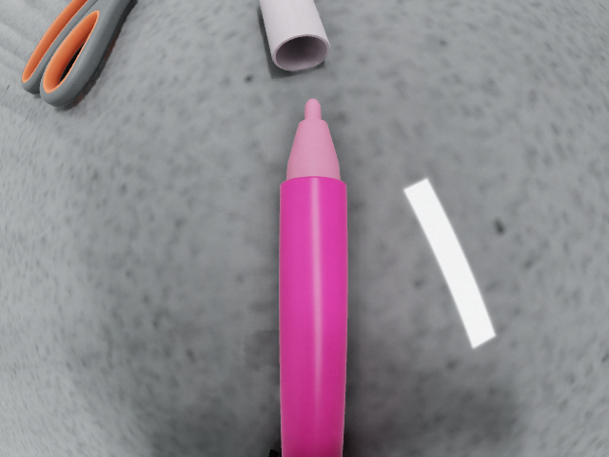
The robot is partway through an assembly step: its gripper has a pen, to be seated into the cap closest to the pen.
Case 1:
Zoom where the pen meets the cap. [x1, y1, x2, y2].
[200, 0, 450, 250]
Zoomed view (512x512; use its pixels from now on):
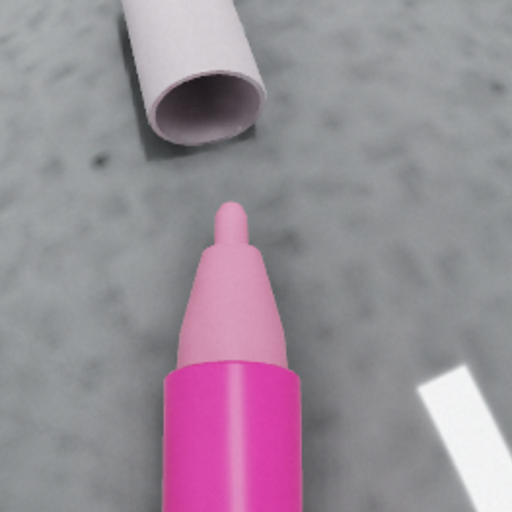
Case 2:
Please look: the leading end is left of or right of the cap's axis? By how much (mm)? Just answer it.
Left, 0.5 mm
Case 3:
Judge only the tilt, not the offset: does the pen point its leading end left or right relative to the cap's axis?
Right
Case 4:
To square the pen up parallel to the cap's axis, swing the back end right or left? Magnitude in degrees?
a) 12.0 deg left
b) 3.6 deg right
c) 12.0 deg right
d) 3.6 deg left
c
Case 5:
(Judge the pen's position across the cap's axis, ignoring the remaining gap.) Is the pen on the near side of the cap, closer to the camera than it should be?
No
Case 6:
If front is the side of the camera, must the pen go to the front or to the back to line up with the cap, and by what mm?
To the front, 1.8 mm.
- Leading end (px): [231, 207]
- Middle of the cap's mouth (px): [208, 110]
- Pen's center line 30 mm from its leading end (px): [232, 442]
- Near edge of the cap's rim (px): [198, 76]
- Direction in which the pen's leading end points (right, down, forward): [0.00, -0.99, 0.11]
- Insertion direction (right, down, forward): [-0.21, -0.97, 0.13]
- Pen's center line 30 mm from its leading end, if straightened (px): [288, 435]
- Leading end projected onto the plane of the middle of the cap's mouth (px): [206, 118]
